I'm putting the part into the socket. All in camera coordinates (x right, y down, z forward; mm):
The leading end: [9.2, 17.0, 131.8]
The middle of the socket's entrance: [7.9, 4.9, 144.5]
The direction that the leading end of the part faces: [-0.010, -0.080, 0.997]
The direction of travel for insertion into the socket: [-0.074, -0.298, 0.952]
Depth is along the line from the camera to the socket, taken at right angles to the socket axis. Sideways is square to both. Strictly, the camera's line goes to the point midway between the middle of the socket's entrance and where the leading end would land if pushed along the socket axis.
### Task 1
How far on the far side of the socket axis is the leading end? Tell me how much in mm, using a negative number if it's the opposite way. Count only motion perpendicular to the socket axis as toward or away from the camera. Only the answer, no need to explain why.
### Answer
7.3

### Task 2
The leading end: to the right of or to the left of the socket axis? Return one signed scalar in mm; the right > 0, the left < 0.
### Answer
-2.5

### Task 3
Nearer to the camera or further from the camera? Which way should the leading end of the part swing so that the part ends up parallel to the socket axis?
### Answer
nearer
